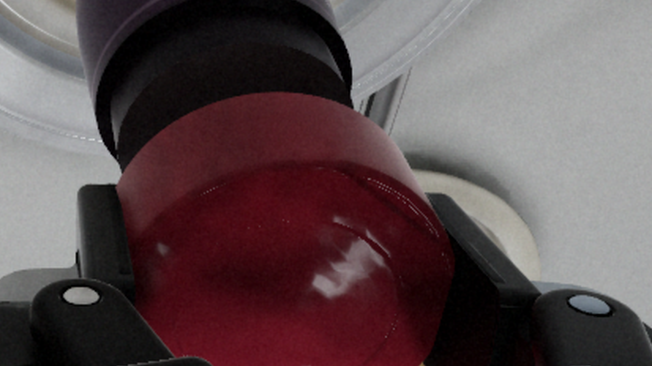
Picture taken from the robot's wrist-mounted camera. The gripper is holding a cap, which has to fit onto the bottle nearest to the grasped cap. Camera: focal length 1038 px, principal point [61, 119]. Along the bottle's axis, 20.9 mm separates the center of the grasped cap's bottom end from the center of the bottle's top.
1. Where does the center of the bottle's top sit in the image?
[235, 140]

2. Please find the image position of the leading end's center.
[259, 226]

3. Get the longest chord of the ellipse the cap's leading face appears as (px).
312

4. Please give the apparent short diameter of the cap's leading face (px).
248

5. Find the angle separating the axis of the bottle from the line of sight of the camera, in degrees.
42

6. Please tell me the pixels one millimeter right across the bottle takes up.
5.7

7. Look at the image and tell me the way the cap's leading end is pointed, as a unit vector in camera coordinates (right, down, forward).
[-0.01, -0.50, 0.87]

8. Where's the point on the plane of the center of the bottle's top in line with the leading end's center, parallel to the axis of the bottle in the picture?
[234, 141]

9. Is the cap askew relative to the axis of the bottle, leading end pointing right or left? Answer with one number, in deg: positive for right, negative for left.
0

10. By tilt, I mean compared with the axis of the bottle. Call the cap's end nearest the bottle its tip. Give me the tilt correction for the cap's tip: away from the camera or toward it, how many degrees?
Toward the camera, 10°
